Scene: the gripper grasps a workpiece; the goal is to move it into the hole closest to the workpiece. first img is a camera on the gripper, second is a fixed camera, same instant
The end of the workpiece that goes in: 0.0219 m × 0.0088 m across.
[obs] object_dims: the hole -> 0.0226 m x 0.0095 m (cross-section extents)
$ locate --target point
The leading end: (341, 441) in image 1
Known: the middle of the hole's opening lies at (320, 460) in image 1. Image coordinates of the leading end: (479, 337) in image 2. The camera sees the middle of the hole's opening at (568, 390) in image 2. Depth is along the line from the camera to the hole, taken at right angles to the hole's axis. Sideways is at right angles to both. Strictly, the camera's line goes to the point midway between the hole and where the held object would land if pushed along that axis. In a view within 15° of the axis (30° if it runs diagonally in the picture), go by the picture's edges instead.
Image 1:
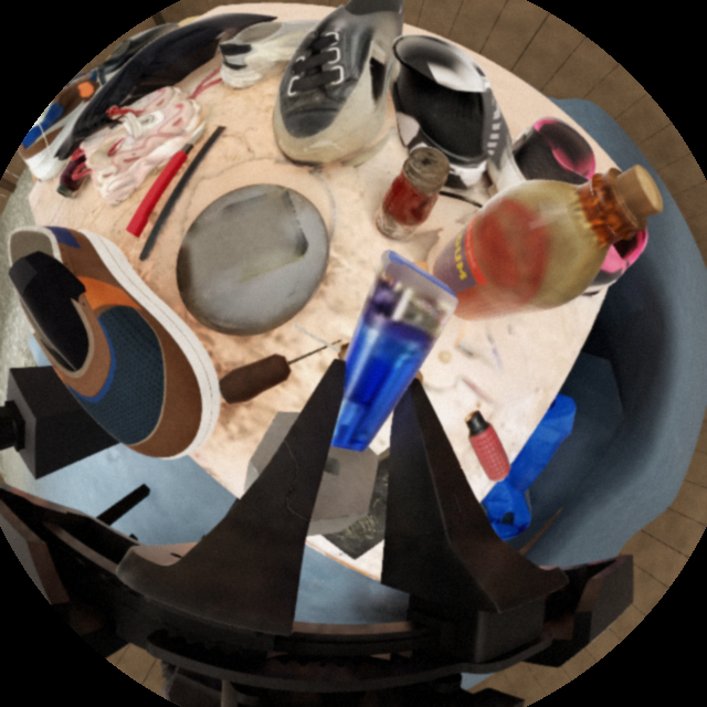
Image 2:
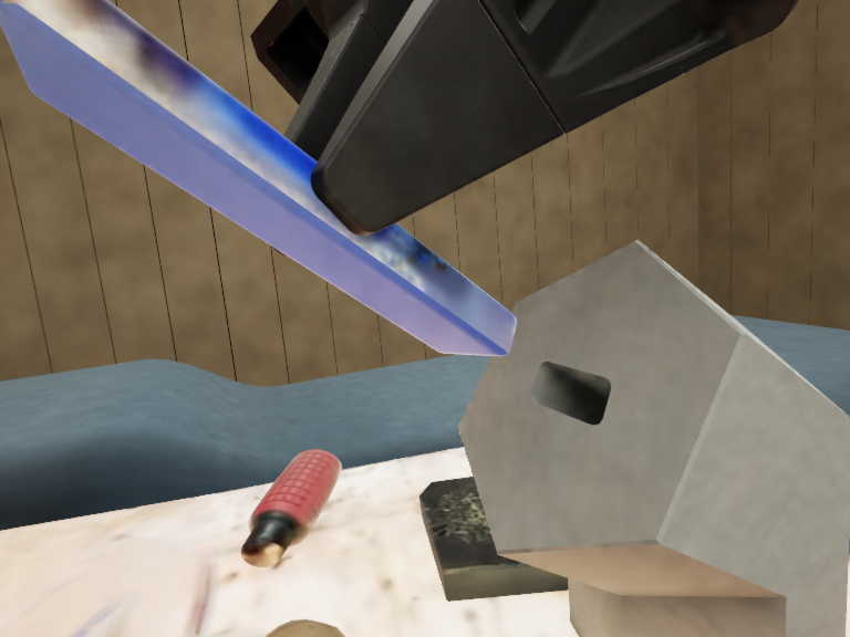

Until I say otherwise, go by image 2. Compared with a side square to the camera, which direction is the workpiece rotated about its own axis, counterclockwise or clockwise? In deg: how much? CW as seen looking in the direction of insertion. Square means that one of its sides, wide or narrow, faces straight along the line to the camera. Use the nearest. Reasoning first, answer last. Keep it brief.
Across its leading end, its midline runs from (472, 357) to (487, 318)
Square to the camera, that would run from (467, 356) to (492, 319)
So it's rolled about 22° counterclockwise
Answer: counterclockwise, 22°

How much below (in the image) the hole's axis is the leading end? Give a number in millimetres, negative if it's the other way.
-0.5

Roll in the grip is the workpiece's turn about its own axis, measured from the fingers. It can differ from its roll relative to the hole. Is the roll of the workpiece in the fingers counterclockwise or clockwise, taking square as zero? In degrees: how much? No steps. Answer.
clockwise, 1°

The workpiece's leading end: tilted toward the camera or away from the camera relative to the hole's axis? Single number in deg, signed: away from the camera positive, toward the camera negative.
5

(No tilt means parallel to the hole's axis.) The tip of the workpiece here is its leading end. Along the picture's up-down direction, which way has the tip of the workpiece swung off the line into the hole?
Downward

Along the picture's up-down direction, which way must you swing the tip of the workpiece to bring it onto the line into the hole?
Upward

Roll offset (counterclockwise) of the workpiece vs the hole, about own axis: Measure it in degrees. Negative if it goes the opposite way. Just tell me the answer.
11

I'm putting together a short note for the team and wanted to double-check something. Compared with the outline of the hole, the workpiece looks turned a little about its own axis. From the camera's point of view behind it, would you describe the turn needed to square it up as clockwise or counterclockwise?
Clockwise

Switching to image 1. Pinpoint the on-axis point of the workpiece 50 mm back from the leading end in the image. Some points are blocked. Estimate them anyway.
(382, 359)

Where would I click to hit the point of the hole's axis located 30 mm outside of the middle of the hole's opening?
(341, 428)

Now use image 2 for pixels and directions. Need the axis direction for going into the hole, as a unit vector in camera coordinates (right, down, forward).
[0.78, 0.43, 0.45]

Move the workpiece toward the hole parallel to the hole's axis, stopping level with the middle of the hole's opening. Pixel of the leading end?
(559, 383)

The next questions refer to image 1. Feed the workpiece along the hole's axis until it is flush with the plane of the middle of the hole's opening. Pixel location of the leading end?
(325, 464)

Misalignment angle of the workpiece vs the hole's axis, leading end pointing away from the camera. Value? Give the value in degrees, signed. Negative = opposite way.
5

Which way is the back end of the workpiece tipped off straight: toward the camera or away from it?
The back end is tipped toward the camera.

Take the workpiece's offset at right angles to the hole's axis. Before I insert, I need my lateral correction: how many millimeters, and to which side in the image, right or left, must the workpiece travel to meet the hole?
3.2 mm, left
